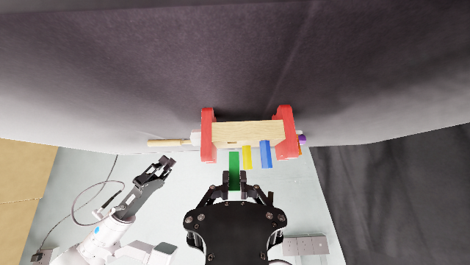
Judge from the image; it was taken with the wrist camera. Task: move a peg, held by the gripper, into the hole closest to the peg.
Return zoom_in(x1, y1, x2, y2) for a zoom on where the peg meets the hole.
zoom_in(190, 110, 290, 210)
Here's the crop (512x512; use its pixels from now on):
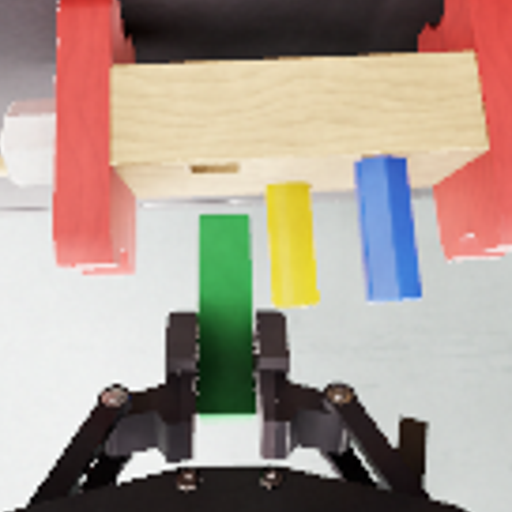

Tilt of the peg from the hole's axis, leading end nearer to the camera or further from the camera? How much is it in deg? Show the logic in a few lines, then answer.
If it were straight, the peg would be seen about 83° from end-on
It's seen about 68° from end-on
Its tail end leans 83 - 68 = 15° nearer to the camera, so its leading end points further from the camera
=> Further, 15°

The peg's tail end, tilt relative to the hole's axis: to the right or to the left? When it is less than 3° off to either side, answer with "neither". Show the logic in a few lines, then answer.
Leading end at (224, 222)
50 mm back along its center line: (226, 403)
If it were straight, that would be at (231, 404)
The difference has a component of 5.1 px to the left
At about 3.75 px/mm, that's 5.1 / 3.75 = 1.4 mm
Its tail end leans asin(1.4 / 50) = 2° that way, so its leading end points to the right
=> neither

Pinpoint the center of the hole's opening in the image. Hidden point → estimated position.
(214, 169)

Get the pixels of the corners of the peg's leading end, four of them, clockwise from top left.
(197, 212), (250, 211), (249, 231), (199, 231)

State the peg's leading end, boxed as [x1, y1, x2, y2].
[197, 211, 250, 231]

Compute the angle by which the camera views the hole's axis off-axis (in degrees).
78°

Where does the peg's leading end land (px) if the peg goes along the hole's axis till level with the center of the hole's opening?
(222, 169)
